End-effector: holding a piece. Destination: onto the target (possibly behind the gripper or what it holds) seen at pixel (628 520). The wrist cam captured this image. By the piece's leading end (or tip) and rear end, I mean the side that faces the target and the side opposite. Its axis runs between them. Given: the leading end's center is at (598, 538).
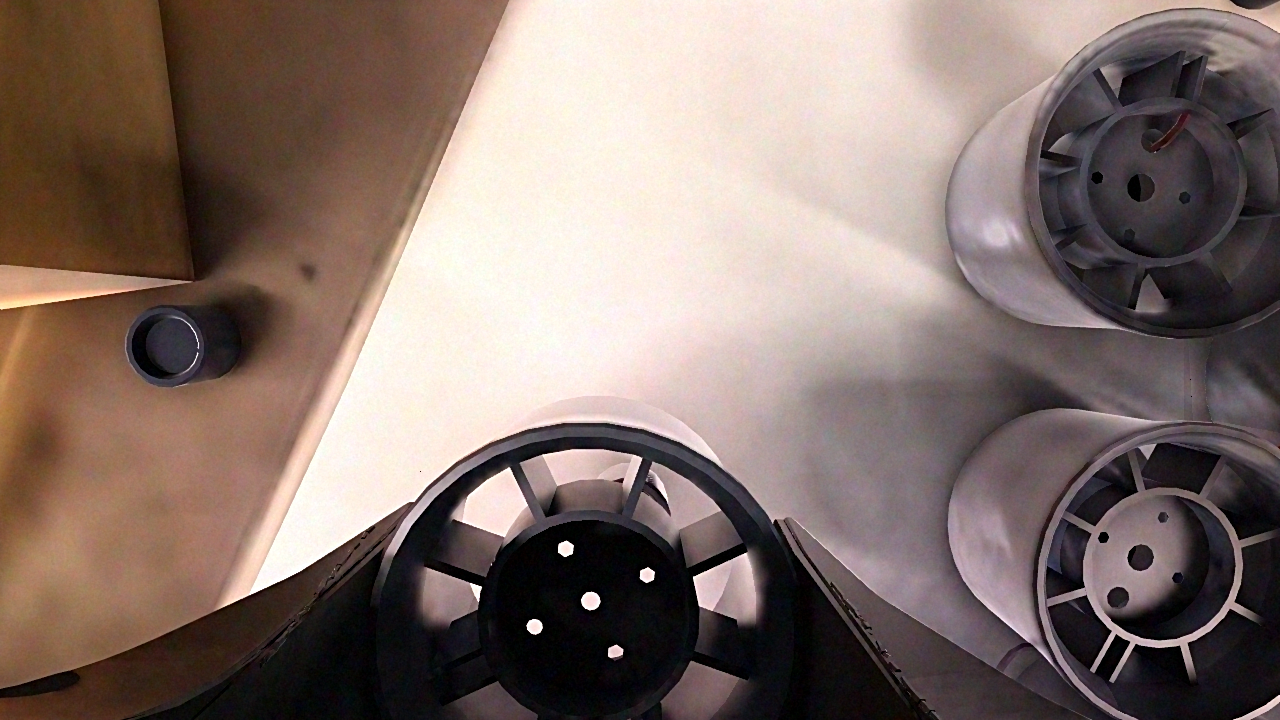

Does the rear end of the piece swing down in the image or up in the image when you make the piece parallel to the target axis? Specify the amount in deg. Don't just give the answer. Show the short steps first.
Leading end at (598, 538)
50 mm back along its center line: (585, 642)
If it were straight, that would be at (587, 636)
The difference has a component of 6.8 px down in the image
At about 7.68 px/mm, that's 6.8 / 7.68 = 0.9 mm
Its rear end leans asin(0.9 / 50) = 1° that way, so its leading end points up in the image
Answer: 1 degree up
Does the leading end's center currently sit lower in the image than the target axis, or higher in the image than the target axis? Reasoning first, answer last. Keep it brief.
Leading end at (598, 538), target at (628, 520)
Gap along the axis ≈ 25.6 mm
Pushed straight on, it lands at (601, 507)
Its miss has a component of 12.6 px up in the image
Scale that way ≈ 4.74 px/mm
Offset = 12.6 / 4.74 = 2.7 mm
Answer: Higher
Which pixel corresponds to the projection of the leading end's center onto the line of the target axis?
(629, 552)
